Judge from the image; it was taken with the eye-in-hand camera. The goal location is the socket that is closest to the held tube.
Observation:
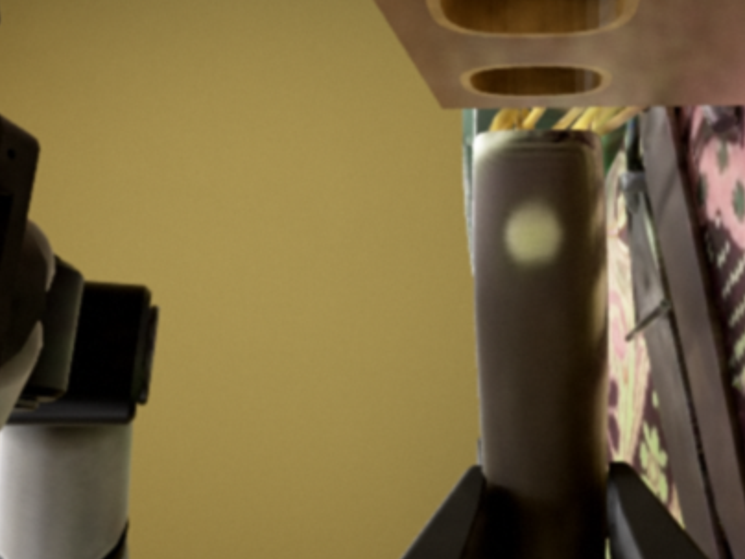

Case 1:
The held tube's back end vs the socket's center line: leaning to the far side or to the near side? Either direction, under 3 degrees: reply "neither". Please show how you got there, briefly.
Leading end at (537, 132)
50 mm back along its center line: (545, 469)
If it were straight, that would be at (542, 484)
The difference has a component of 11.6 px to the far side
At about 1.96 px/mm, that's 11.6 / 1.96 = 5.9 mm
Its back end leans asin(5.9 / 50) = 7° that way, so its leading end points to the near side
Answer: Far side
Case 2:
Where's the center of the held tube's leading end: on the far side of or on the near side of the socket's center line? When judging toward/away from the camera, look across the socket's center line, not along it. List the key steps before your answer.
Leading end at (537, 132), socket at (536, 82)
Gap along the axis ≈ 9.3 mm
Pushed straight in, it lands at (536, 67)
Its miss has a component of 14.4 px to the near side
Scale that way ≈ 1.79 px/mm
Offset = 14.4 / 1.79 = 8.0 mm
Answer: Near side
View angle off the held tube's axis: 86 degrees
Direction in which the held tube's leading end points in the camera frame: [-0.02, -1.00, -0.08]
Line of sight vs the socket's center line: 75 degrees
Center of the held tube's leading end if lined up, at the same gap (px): (537, 141)
